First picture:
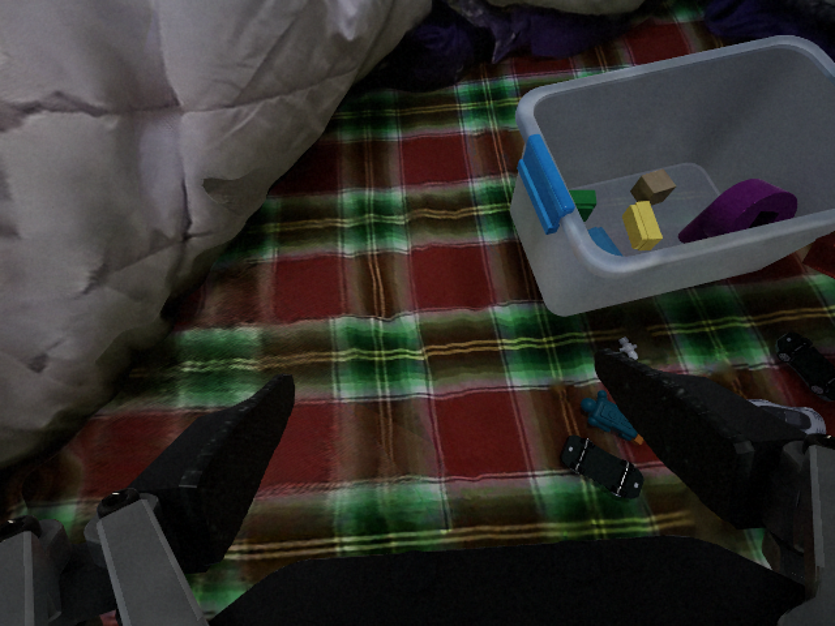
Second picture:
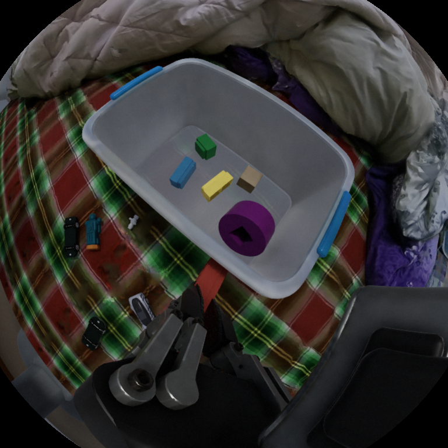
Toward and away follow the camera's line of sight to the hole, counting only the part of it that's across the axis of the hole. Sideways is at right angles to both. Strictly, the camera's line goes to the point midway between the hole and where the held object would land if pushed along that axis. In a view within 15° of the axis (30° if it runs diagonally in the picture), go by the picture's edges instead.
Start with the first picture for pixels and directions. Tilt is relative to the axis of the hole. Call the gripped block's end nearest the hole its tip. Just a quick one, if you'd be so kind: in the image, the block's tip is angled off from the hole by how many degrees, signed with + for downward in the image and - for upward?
+5°

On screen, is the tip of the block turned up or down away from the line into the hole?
down

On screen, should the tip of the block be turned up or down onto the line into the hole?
up

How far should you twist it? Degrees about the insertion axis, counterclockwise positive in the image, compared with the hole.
-17

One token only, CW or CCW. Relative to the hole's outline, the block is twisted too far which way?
CCW

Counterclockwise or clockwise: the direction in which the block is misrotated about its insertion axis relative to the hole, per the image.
counterclockwise

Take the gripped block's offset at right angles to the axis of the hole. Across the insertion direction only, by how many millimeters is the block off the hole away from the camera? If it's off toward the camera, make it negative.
-5.2 mm

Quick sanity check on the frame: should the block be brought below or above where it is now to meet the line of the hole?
Below

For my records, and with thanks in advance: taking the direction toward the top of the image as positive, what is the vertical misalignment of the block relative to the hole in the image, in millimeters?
+5.9 mm

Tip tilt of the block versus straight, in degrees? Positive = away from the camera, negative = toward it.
-6°
